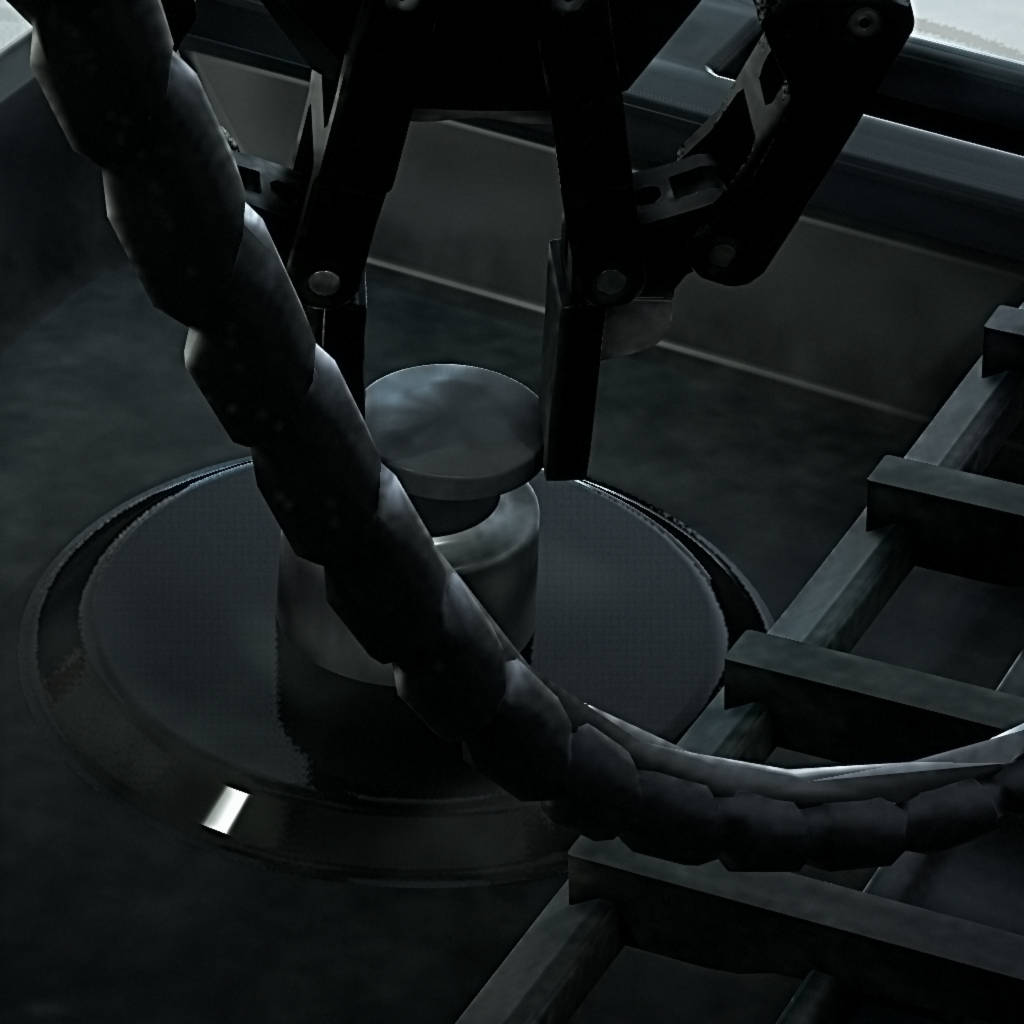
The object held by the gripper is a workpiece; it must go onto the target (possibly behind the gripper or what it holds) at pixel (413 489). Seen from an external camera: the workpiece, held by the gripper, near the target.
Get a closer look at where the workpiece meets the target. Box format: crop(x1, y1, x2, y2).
crop(190, 210, 650, 670)
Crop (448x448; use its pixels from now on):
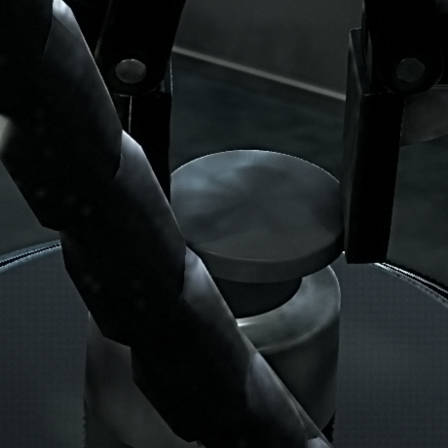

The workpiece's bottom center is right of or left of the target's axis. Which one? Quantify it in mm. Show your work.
Bottom at (253, 229), target at (217, 272)
Gap along the axis ≈ 7.7 mm
Pushed straight on, it lands at (250, 265)
Its miss has a component of 33.2 px right
Scale that way ≈ 5.6 px/mm
Offset = 33.2 / 5.6 = 5.9 mm
=> Right, 5.9 mm

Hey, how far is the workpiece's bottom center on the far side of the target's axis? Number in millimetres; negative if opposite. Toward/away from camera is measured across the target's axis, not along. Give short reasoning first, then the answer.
Bottom at (253, 229), target at (217, 272)
Gap along the axis ≈ 7.7 mm
Pushed straight on, it lands at (250, 265)
Its miss has a component of 8.5 px away from the camera
Scale that way ≈ 2.98 px/mm
Offset = 8.5 / 2.98 = 2.9 mm
=> 2.9

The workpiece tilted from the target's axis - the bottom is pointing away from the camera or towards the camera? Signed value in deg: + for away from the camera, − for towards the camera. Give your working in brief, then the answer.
If it were straight, the workpiece would be seen about 58° from end-on
It's seen about 55° from end-on
Its tail end leans 58 - 55 = 3° towards the camera, so its bottom points away from the camera
=> 3

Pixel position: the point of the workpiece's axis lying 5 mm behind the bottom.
(254, 206)

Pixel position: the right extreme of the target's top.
(308, 277)

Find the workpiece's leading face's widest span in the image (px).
195 px

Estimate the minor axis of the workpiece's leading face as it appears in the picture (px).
111 px

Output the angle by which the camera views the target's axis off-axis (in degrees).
58°

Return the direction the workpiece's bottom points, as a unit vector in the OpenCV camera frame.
[-0.06, 0.81, 0.59]
